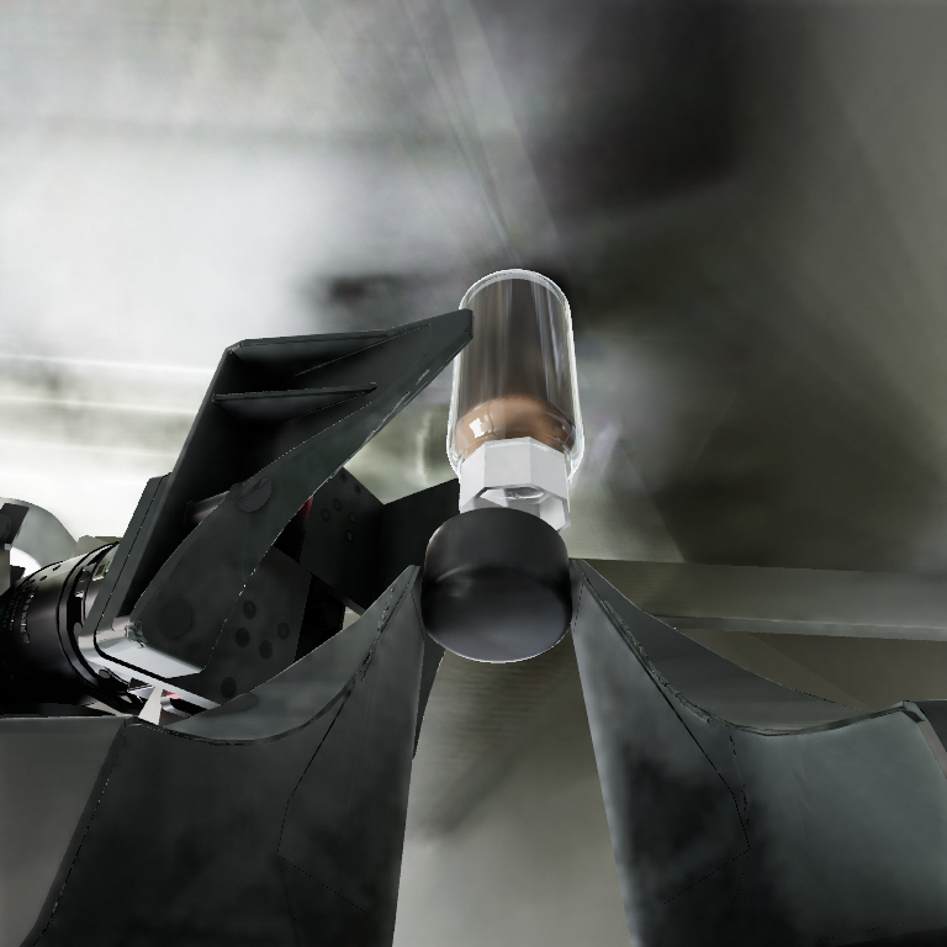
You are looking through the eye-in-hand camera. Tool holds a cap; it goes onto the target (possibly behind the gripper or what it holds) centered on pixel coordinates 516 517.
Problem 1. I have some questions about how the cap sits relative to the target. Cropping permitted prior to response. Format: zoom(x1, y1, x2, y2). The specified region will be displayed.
zoom(380, 460, 630, 710)
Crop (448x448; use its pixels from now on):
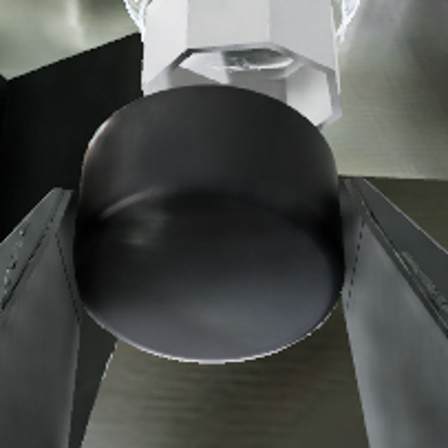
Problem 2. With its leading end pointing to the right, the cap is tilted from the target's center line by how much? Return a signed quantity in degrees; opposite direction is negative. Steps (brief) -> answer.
Leading end at (209, 178)
10 mm back along its center line: (208, 231)
If it were straight, that would be at (208, 241)
The difference has a component of 0.0 px to the left
At about 7.23 px/mm, that's 0.0 / 7.23 = 0.0 mm
Its back end leans asin(0.0 / 10) = 0° that way
Answer: 0
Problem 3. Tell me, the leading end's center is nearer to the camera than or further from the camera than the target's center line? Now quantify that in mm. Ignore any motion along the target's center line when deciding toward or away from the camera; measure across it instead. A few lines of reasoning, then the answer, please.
Leading end at (209, 178), target at (243, 103)
Gap along the axis ≈ 13.4 mm
Pushed straight on, it lands at (210, 101)
Its miss has a component of 1.2 px nearer to the camera
Scale that way ≈ 3.67 px/mm
Offset = 1.2 / 3.67 = 0.3 mm
Answer: 0.3 mm nearer
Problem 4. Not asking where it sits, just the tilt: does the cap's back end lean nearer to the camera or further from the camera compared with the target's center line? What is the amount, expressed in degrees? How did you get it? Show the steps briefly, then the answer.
If it were straight, the cap would be seen about 60° from end-on
It's seen about 46° from end-on
Its back end leans 60 - 46 = 14° nearer to the camera, so its leading end points further from the camera
Answer: 14° nearer
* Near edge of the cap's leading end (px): (208, 82)
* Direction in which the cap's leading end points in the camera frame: [0.05, -0.61, 0.79]
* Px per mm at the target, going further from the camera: 3.7
